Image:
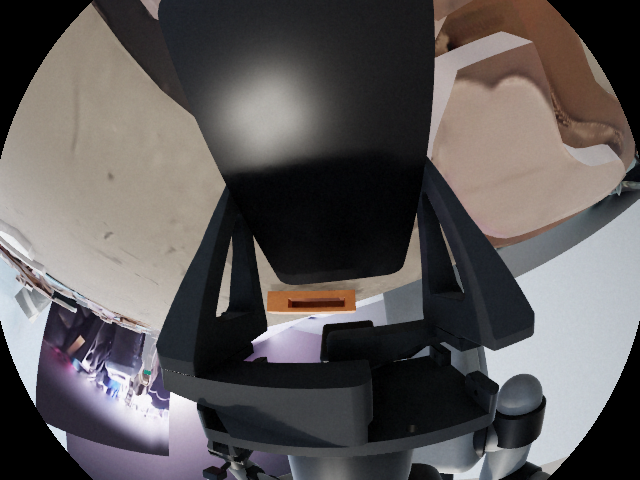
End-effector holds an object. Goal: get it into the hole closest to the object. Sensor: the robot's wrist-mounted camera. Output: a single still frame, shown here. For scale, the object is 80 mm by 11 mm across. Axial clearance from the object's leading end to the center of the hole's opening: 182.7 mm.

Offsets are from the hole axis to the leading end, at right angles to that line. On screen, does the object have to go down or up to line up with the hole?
Up

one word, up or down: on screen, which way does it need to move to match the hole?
up

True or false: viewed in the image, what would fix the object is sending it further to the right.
False

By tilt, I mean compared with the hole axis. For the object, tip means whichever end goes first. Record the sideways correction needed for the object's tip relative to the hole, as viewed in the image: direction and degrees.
Left, 5°

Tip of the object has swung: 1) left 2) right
2

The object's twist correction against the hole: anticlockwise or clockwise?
The twist correction is clockwise.

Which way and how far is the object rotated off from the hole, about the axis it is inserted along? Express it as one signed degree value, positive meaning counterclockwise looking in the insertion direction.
+3°

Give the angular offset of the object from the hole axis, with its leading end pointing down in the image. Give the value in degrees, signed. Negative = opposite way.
15

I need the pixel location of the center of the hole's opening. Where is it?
(316, 302)

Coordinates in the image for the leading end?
(341, 273)

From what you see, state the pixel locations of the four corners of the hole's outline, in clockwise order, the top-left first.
(288, 298), (344, 297), (345, 306), (288, 307)

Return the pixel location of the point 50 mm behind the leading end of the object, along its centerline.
(333, 221)

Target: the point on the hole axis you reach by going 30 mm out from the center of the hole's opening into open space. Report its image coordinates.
(314, 299)

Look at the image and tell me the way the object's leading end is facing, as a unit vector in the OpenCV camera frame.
[0.15, 0.63, 0.77]

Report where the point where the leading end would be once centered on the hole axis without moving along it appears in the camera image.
(295, 265)

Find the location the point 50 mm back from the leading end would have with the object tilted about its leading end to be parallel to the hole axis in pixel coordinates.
(344, 244)

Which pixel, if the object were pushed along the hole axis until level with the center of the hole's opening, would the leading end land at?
(337, 306)
